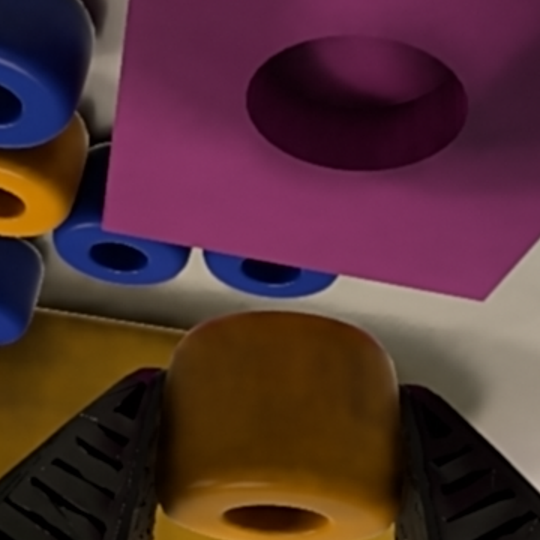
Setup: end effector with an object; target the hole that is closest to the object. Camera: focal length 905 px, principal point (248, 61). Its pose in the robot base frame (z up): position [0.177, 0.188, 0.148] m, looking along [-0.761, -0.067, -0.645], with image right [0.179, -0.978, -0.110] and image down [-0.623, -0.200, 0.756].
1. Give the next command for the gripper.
Tilt the object's rear end 3° left, pivoting on its leading end. Move the object 7.1 mm right and 13.6 mm toward the camera. Then push it straight in.

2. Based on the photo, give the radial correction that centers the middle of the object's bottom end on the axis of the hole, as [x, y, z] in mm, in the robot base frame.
[14.7, -4.1, 0.0]

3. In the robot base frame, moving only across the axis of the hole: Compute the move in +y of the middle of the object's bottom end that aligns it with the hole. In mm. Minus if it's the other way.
-4.1

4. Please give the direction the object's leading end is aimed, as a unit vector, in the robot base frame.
[-0.02, 0.05, -1.00]
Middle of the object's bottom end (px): (282, 352)
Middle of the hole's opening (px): (355, 109)
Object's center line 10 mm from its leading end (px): (279, 435)
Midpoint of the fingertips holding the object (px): (280, 387)
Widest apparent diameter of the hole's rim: 222 px
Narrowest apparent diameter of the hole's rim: 135 px
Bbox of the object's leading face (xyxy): [175, 304, 390, 393]
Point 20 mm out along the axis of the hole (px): (349, 244)
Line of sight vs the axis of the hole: 52°
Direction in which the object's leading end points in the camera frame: [0.06, -0.75, 0.65]
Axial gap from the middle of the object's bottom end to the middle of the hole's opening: 28.2 mm
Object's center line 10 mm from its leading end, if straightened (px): (275, 435)
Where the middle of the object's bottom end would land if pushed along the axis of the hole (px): (299, 163)
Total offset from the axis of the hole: 15.3 mm
